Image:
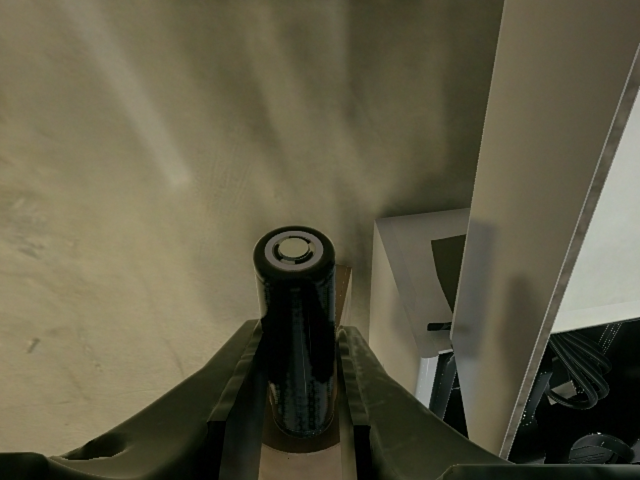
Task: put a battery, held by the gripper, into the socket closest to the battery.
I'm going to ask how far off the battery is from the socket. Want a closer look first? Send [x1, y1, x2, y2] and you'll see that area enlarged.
[150, 160, 470, 480]
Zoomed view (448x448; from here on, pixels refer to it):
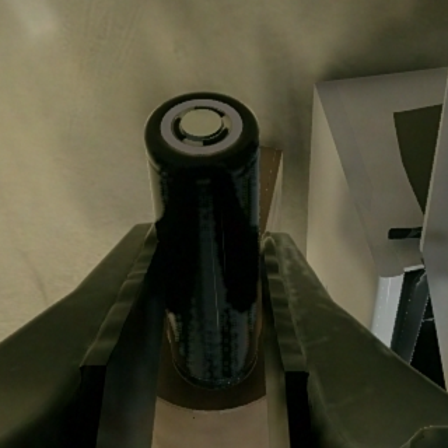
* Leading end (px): (214, 352)
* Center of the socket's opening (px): (213, 321)
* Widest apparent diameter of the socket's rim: 95 px
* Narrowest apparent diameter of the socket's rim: 84 px
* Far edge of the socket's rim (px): (210, 281)
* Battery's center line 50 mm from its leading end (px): (206, 191)
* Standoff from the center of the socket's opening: 2.1 mm
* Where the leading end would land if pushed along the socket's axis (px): (215, 357)
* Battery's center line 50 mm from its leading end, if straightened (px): (202, 197)
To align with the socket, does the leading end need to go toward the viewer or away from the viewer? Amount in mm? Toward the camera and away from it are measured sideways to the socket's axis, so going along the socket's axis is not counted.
Away, 9.0 mm
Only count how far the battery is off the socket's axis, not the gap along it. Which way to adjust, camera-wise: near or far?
Far.
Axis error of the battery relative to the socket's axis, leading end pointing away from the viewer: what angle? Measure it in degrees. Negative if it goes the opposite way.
-1
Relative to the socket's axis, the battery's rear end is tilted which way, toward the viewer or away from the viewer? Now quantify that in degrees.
Away, 1°
